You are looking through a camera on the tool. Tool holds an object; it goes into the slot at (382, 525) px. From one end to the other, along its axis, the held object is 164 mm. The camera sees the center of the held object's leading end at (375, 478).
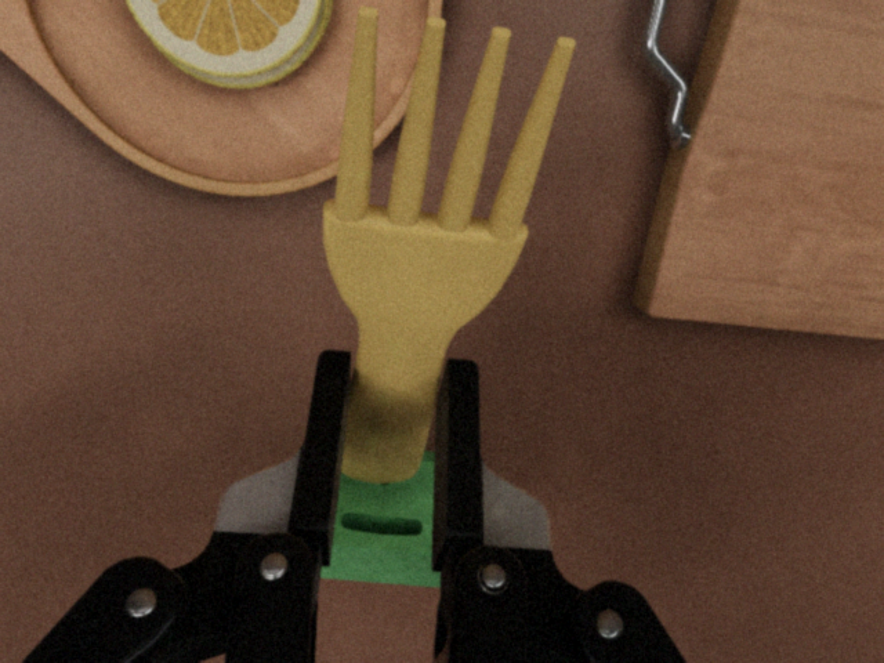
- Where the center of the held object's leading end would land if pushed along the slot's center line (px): (374, 481)
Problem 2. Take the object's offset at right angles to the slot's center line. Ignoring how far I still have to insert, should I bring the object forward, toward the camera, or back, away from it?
I should bring it forward.
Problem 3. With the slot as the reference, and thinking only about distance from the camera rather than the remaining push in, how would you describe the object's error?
Further from the camera than the target
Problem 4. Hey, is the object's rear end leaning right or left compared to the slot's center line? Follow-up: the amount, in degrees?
1.1 degrees left
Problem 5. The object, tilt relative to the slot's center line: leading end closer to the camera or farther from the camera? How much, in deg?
11.4 degrees farther
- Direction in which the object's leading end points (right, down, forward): [-0.15, 0.46, 0.88]
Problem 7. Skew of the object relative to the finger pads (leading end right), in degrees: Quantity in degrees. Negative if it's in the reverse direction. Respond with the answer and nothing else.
-1.3
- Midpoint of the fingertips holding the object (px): (396, 378)
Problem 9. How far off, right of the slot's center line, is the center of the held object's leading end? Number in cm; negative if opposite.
-0.68
